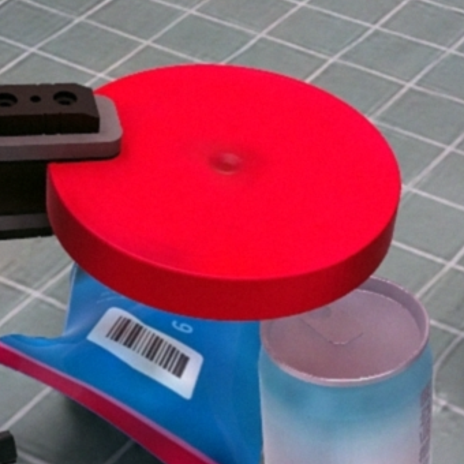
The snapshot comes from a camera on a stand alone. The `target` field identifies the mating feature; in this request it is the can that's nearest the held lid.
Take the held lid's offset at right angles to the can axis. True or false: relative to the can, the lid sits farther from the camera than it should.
True
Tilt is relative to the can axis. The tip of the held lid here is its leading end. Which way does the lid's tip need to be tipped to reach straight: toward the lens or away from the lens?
Toward the lens, by 3°.
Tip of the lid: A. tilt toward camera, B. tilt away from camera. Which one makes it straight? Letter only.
A
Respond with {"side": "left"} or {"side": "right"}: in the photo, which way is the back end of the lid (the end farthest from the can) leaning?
{"side": "right"}
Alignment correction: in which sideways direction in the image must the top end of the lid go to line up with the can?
Left
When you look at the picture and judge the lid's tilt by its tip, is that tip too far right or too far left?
The tip is too far left.
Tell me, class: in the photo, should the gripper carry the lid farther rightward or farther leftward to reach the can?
It should carry it farther rightward.
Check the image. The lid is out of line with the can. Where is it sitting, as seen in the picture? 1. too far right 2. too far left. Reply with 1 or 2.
2
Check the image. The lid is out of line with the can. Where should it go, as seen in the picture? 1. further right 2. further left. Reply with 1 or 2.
1
